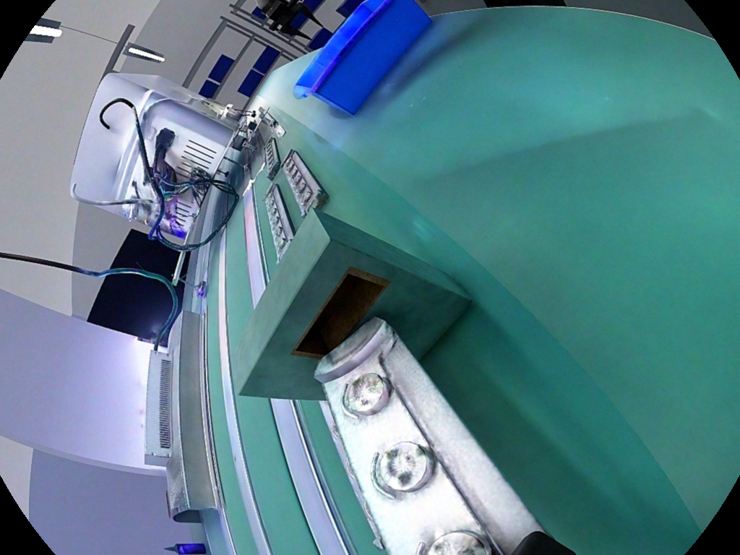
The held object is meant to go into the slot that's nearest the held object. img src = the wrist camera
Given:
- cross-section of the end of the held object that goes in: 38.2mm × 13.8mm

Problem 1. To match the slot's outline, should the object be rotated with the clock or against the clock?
against
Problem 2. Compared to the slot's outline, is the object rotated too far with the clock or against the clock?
with
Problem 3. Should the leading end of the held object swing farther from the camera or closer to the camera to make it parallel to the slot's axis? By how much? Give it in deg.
closer, 13°
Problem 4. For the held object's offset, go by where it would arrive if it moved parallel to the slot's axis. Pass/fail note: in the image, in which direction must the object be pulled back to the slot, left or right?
Left
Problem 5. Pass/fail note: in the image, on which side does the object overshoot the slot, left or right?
Right
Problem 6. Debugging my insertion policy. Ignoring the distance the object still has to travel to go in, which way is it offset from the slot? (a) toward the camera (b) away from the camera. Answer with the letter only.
b
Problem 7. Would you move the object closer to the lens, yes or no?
Yes
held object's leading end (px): (352, 348)
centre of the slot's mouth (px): (338, 320)
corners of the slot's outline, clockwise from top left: (348, 273), (384, 286), (330, 355), (295, 350)
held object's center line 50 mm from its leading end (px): (401, 439)
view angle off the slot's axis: 49°
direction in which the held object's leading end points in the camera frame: [-0.35, -0.41, 0.84]
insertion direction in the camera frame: [-0.39, -0.59, 0.71]
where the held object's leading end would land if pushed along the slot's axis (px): (348, 339)
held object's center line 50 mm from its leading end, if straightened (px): (404, 450)
